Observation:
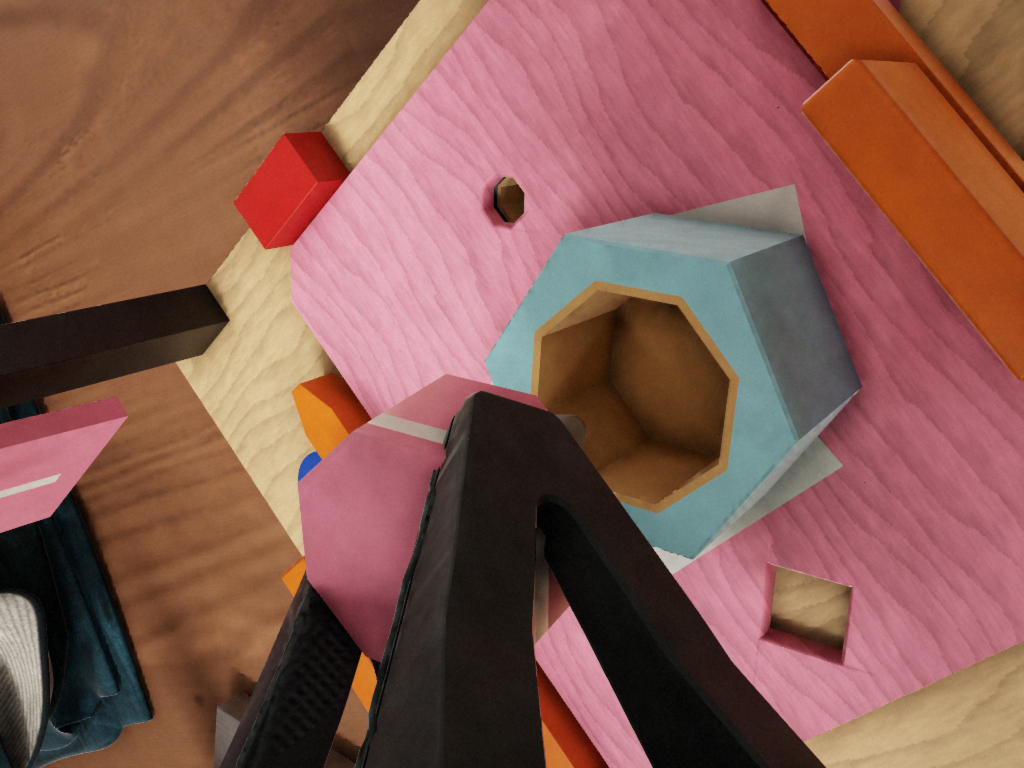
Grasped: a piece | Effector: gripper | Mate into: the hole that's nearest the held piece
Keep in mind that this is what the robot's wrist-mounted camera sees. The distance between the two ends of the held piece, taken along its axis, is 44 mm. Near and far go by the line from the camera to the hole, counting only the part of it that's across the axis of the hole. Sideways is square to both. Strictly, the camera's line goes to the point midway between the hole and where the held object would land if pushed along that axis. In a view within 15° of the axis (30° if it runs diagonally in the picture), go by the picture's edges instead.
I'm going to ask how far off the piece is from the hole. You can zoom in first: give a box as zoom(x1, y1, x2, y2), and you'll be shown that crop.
zoom(270, 70, 890, 690)
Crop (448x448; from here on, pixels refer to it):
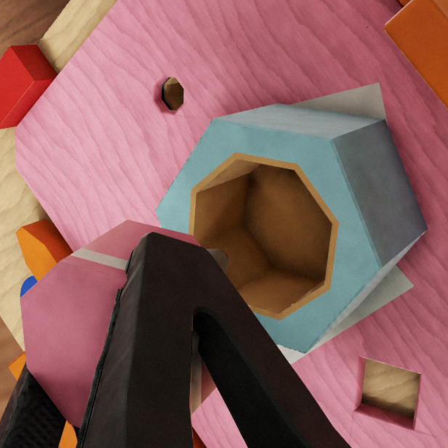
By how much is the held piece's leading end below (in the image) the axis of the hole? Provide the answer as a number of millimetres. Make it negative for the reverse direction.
0
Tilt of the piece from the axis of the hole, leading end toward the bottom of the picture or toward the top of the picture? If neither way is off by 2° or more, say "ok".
up
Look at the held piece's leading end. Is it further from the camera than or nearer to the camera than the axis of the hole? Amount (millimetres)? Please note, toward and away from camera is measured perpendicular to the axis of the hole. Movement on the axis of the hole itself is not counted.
further, 2 mm
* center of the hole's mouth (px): [257, 237]
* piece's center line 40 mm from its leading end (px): [107, 350]
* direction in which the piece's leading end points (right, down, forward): [0.51, -0.35, 0.78]
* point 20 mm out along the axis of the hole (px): [212, 261]
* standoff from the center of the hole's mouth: 15 mm
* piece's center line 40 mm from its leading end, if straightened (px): [99, 322]
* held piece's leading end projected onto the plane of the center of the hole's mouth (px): [253, 240]
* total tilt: 7°
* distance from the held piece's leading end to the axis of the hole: 2 mm
